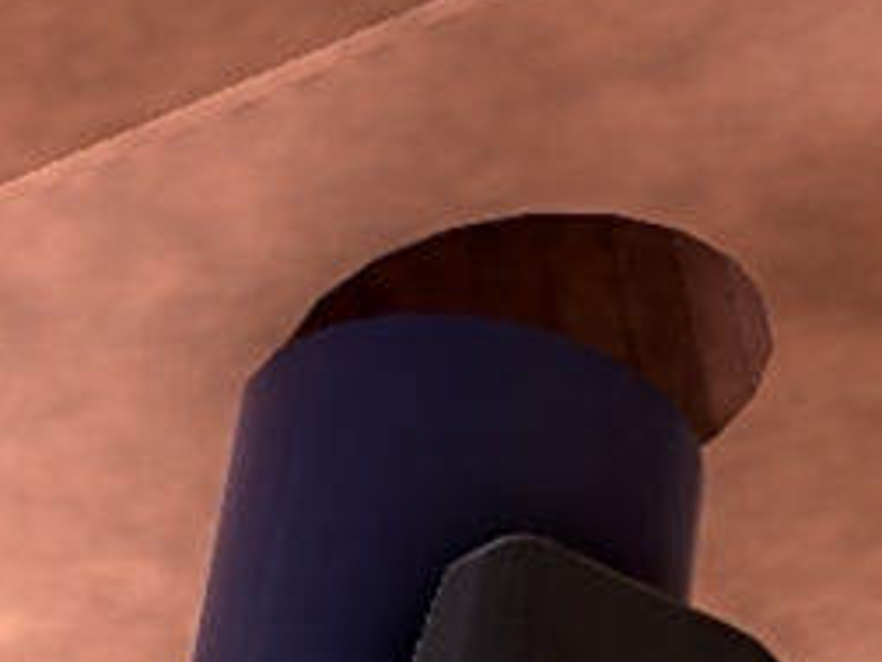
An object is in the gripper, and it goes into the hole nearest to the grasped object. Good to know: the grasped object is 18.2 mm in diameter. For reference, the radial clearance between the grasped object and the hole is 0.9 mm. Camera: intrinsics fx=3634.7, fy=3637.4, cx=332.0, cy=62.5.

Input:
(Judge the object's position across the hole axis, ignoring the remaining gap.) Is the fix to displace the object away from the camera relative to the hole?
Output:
Yes

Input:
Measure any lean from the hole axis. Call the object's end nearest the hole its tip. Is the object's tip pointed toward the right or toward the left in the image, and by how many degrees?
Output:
Toward the right, 15°

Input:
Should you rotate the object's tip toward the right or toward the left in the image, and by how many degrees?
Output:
Toward the left, 15°

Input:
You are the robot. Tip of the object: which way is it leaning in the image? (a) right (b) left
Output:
a

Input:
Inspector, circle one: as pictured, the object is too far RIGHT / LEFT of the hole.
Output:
Left
